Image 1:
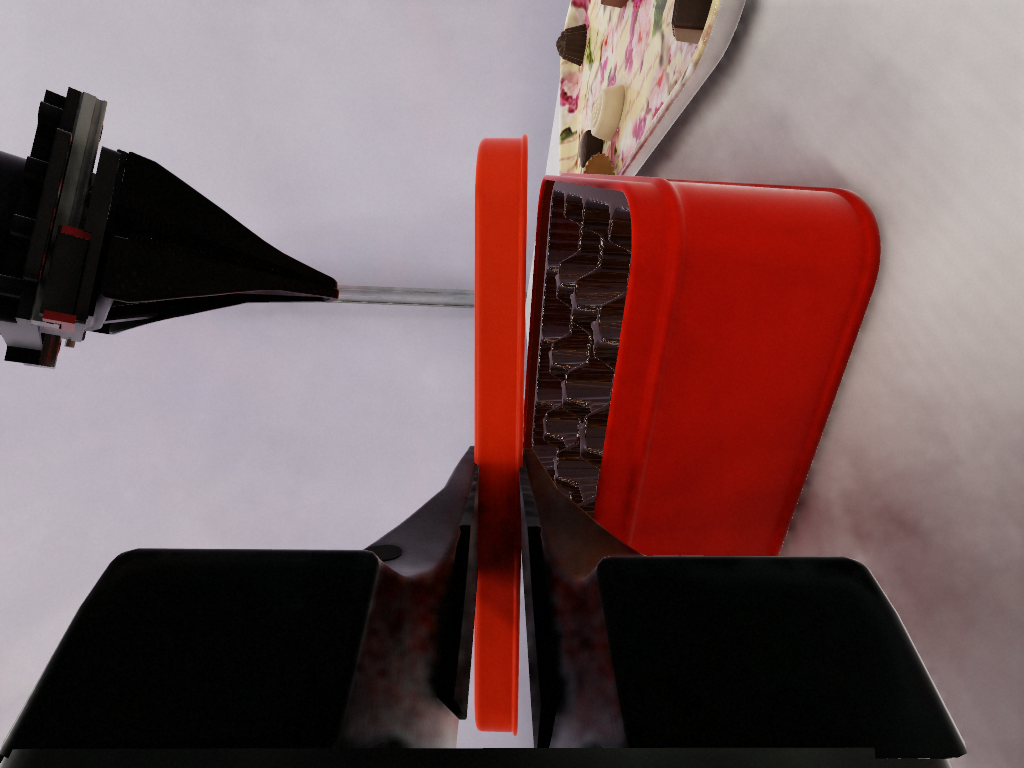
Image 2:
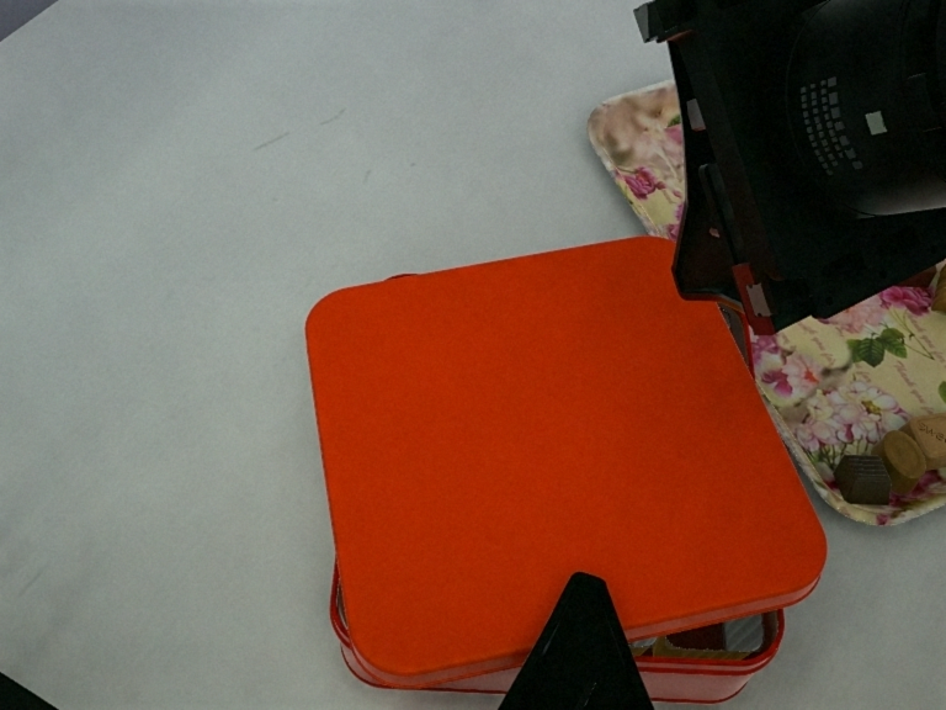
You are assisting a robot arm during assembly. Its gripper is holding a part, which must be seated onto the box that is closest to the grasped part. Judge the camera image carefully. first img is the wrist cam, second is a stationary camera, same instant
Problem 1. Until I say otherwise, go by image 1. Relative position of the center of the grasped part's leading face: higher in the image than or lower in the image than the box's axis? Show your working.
Leading end at [522, 406], box at [549, 391]
Gap along the axis ≈ 12.4 mm
Pushed straight on, it lands at [548, 407]
Its miss has a component of 15.6 px down in the image
Scale that way ≈ 2.16 px/mm
Offset = 15.6 / 2.16 = 7.2 mm
=> lower
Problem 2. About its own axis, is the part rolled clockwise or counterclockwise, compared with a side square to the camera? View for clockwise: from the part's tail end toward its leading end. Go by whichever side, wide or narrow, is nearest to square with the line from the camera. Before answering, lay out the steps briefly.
Across its leading end, its midline runs from [519, 593] to [526, 193]
Square to the camera, that would run from [518, 614] to [525, 207]
So it's rolled about 12° clockwise
=> clockwise
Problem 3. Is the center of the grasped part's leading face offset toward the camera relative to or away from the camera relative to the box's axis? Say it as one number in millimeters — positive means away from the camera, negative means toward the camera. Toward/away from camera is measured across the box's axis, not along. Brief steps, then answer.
Image 1: leading end at [522, 406], box at [549, 391]
Image 2: leading end at [543, 438], box at [557, 447]
Let g be the gap along the axis, d the offset away from image 1's camera, and s the offset downward in image 1
s ≈ 7.2 mm
In image 1 it looks 12.5 mm out along the axis: 0.99 g + 0.16 d = 12.5
In image 2 it looks 2.9 mm out along the axis: 0.46 g + 0.72 d - 0.52 s = 2.9
Solving: g = 12.4 mm, d = 1.3 mm
=> 1.3
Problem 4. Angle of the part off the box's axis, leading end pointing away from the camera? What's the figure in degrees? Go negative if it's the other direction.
-6
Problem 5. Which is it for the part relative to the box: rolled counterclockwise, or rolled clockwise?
counterclockwise
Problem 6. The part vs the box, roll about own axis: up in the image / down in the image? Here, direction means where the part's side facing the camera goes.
up
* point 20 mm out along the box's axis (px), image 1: [506, 390]
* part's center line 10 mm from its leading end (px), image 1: [500, 406]
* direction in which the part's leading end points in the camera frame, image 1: [1.00, 0.02, -0.02]
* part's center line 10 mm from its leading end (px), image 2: [544, 425]
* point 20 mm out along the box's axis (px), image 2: [561, 426]
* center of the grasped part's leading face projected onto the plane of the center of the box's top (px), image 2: [541, 451]
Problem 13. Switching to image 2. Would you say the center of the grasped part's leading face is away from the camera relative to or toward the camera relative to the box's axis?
toward
